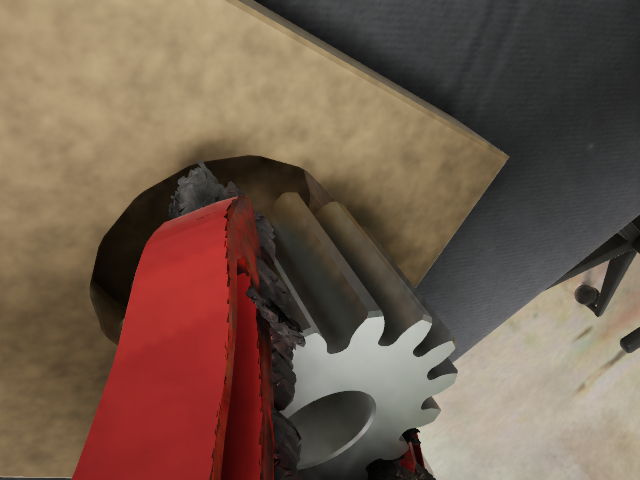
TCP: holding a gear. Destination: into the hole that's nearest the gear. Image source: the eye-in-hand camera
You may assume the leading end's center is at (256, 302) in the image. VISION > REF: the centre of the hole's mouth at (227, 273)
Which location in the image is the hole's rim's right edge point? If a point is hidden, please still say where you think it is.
(340, 213)
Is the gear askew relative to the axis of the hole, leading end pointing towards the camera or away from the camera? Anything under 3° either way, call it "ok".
Towards
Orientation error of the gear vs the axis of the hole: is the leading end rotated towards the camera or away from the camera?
Towards
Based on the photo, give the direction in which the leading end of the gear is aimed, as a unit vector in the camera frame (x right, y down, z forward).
[-0.42, -0.60, 0.68]
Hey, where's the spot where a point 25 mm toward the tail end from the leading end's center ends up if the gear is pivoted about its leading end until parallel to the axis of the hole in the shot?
(321, 422)
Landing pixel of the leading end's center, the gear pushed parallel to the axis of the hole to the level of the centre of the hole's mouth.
(241, 276)
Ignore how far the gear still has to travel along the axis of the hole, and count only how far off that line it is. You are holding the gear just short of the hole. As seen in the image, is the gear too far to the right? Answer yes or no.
Yes
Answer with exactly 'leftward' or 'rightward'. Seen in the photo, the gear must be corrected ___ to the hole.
leftward
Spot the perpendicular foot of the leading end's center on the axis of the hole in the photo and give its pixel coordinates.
(241, 299)
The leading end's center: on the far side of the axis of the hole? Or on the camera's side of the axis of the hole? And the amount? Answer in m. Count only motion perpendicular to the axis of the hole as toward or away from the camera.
Far side, 0.0021 m
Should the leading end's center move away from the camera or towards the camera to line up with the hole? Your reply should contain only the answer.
Towards
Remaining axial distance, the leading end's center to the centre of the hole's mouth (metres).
0.0070 m
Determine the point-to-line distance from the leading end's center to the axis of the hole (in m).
0.0028 m
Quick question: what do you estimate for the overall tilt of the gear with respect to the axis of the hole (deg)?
4°
